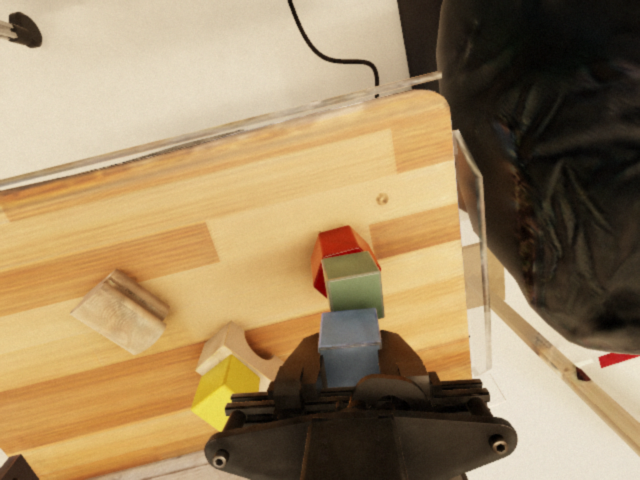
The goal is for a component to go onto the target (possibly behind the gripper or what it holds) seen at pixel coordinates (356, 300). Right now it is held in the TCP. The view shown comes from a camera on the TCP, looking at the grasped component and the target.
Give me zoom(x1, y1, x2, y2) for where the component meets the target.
zoom(240, 220, 430, 410)
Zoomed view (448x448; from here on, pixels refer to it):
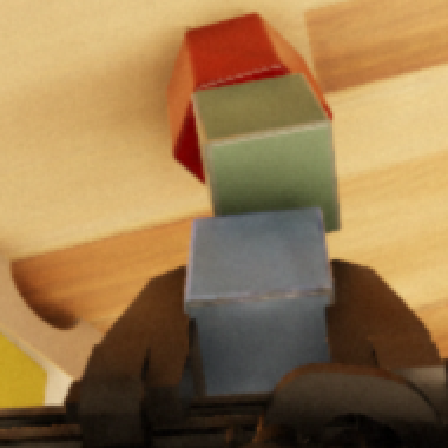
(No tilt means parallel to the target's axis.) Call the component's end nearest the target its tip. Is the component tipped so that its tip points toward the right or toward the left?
Its tip points toward the right.
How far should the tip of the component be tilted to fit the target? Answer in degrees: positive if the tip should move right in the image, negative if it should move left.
-5°
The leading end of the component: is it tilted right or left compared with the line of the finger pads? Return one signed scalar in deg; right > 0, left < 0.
-3
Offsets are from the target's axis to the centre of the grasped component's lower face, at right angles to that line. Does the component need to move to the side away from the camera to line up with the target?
No
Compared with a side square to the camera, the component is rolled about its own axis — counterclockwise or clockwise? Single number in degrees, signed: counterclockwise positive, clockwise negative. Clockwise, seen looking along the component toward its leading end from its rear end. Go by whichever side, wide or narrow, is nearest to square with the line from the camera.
-2
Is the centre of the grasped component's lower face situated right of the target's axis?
No
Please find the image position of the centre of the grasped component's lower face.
[260, 263]
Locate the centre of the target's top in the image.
[274, 189]
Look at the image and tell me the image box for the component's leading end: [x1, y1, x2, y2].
[190, 203, 327, 320]
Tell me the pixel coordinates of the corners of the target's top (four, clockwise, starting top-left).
[203, 141], [333, 120], [341, 234], [218, 254]
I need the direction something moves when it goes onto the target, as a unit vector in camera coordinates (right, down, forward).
[-0.09, -0.35, 0.93]
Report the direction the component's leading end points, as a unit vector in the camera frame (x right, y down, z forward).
[0.00, -0.36, 0.93]
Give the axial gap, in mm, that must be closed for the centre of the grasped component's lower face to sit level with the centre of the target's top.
2.8 mm
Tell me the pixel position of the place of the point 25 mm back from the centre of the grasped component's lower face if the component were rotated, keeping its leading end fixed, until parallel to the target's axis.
[282, 338]
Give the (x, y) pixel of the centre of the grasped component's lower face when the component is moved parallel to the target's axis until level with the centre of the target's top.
[258, 256]
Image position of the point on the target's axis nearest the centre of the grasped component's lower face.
[277, 195]
